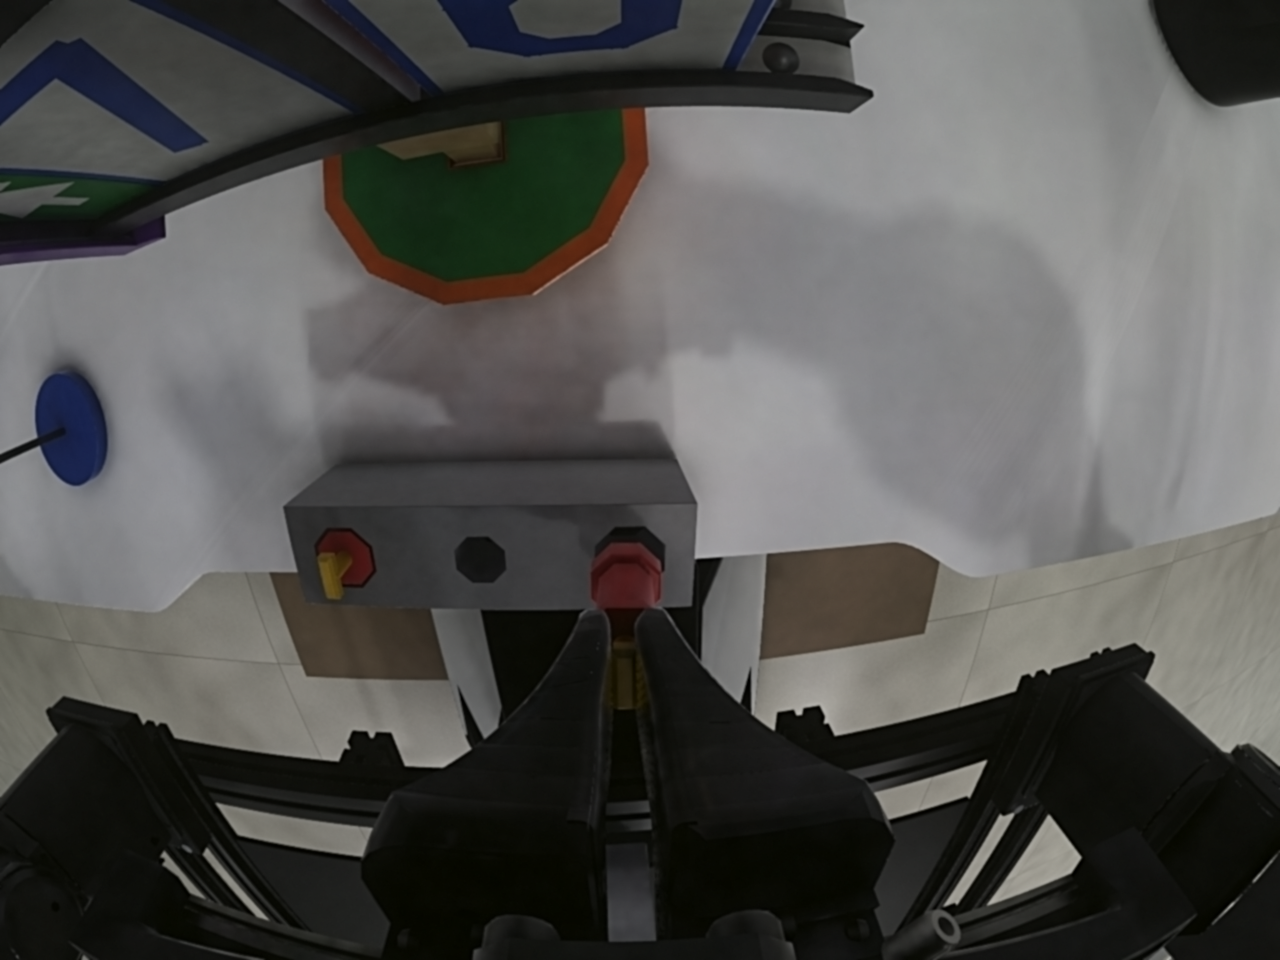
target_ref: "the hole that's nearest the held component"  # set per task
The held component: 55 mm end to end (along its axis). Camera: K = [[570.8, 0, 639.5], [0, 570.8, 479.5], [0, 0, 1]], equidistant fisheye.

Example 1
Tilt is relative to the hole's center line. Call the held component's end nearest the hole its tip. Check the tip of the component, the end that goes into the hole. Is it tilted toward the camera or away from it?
Away from it
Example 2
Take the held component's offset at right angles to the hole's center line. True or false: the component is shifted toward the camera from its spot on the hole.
True
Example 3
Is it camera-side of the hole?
Yes.
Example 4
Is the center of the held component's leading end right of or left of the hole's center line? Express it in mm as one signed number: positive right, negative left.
-1.7
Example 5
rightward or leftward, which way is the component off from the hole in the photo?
leftward
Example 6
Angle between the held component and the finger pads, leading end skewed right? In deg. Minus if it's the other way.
+1
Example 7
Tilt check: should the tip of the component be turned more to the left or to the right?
left
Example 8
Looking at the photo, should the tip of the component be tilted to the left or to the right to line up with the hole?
To the left.
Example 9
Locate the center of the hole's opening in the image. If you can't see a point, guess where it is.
(630, 558)
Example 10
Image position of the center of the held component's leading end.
(626, 572)
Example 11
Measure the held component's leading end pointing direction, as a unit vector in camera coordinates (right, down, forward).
[-0.02, -0.25, 0.97]
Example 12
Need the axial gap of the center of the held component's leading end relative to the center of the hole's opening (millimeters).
12.6 mm
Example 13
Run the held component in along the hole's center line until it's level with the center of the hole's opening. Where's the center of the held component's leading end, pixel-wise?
(623, 553)
